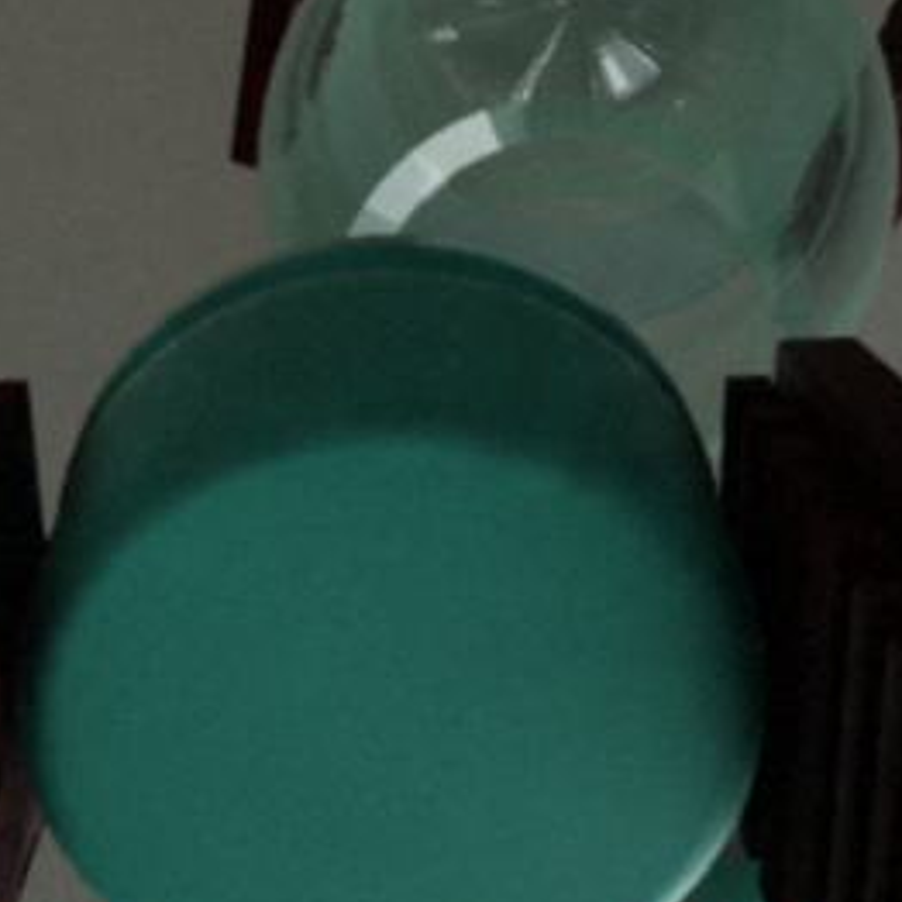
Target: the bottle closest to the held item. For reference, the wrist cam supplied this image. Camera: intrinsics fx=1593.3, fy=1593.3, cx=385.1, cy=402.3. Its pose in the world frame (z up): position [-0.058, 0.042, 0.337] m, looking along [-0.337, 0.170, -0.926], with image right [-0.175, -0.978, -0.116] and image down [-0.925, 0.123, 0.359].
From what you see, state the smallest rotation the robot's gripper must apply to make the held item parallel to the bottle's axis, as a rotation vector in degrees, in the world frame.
[-6, 5, 0]
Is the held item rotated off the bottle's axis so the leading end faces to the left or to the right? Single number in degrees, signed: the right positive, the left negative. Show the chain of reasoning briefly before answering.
Leading end at (388, 540)
10 mm back along its center line: (391, 650)
If it were straight, that would be at (363, 636)
The difference has a component of 28.6 px to the right
At about 21.82 px/mm, that's 28.6 / 21.82 = 1.3 mm
Its rear end leans asin(1.3 / 10) = 7° that way, so its leading end points to the left
Answer: -7
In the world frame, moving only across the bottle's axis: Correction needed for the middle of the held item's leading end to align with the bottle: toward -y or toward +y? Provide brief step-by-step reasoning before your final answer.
Move to the right ≈ 8.6 mm, along [-0.29, -0.96, 0.00]
Move away from the viewer ≈ -1.2 mm, along [-0.96, 0.29, 0.00]
y: 8.6 × -0.96 + -1.2 × 0.29 = -8.6 mm
Answer: -y
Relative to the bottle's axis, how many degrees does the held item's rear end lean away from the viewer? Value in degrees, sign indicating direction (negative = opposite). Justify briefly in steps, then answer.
Leading end at (388, 540)
10 mm back along its center line: (391, 650)
If it were straight, that would be at (363, 636)
The difference has a component of 11.2 px away from the viewer
At about 19.05 px/mm, that's 11.2 / 19.05 = 0.6 mm
Its rear end leans asin(0.6 / 10) = 3° that way, so its leading end points toward the viewer
Answer: 3
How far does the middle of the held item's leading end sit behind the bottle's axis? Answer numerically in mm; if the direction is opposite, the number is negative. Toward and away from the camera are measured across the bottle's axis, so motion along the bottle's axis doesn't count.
1.2
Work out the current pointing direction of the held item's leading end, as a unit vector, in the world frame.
[0.09, 0.11, -0.99]
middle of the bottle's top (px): (565, 340)
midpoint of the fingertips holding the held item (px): (389, 562)
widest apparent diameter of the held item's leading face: 646 px
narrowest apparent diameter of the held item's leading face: 558 px
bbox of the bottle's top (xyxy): [326, 98, 811, 556]
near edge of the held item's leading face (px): (429, 236)
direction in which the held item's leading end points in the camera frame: [-0.01, -0.43, 0.90]
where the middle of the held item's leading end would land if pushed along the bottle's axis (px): (441, 338)
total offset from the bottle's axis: 8.6 mm
